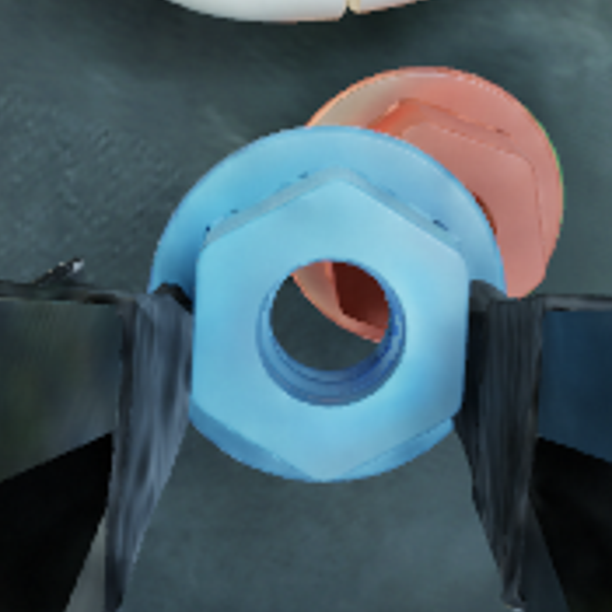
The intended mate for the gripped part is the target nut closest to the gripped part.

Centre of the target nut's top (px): (438, 239)
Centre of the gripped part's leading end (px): (328, 301)
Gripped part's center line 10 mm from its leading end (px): (330, 324)
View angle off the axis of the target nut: 20 degrees
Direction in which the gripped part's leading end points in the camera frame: [-0.08, -0.04, 1.00]
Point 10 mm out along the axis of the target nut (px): (454, 269)
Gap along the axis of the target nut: 16.6 mm
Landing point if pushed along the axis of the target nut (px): (316, 248)

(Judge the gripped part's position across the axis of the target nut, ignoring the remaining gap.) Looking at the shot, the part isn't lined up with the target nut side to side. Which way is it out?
Left

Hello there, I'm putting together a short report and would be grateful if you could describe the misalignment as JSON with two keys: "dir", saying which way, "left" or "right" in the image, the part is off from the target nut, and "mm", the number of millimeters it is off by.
{"dir": "left", "mm": 12.8}

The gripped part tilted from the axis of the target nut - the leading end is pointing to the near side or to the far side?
Far side

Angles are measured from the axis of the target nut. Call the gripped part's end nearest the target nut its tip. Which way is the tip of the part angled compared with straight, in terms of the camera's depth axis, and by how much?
Away from the camera, 9°
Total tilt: 9 degrees
